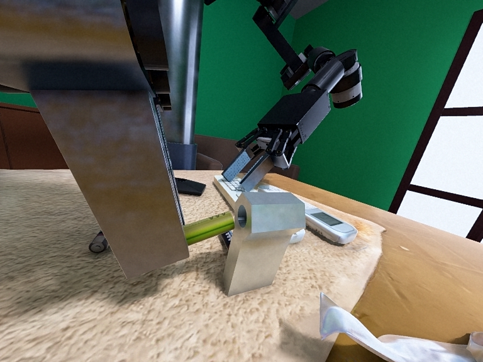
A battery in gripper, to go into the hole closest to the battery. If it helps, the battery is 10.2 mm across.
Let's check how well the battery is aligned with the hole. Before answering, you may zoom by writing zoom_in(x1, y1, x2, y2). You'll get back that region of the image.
zoom_in(160, 160, 270, 270)
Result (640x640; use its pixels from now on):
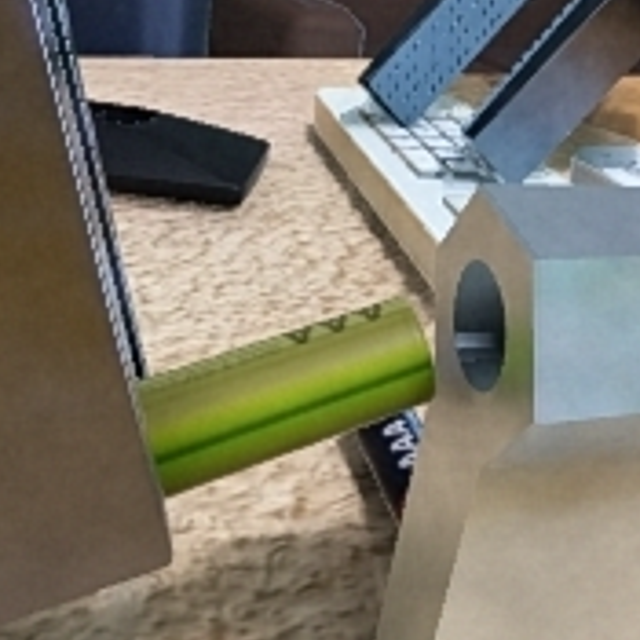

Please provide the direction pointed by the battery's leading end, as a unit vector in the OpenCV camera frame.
[0.91, -0.24, 0.33]

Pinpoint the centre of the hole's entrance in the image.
[478, 325]

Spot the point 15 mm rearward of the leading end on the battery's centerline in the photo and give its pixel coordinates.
[264, 400]

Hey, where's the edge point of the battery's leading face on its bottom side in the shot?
[436, 399]

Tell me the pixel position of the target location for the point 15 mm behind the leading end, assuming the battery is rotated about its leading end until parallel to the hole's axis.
[261, 356]

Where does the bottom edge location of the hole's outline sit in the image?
[482, 393]

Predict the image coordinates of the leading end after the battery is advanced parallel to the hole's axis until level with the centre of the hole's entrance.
[445, 344]

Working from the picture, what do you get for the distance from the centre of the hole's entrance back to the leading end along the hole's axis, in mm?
3 mm

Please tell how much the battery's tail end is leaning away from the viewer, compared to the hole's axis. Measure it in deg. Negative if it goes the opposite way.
8

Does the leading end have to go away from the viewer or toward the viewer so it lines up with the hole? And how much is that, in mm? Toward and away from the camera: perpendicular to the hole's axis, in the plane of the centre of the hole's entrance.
toward, 8 mm

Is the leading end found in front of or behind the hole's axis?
behind

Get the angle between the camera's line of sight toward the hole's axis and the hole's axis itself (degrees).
66 degrees

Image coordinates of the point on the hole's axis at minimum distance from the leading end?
[451, 326]

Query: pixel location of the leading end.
[420, 346]

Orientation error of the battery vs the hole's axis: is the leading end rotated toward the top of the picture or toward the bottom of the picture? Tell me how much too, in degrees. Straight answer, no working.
up, 15 degrees

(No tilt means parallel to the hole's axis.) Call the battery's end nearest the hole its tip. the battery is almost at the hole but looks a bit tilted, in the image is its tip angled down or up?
its tip is angled up.

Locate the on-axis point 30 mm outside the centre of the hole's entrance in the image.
[114, 345]
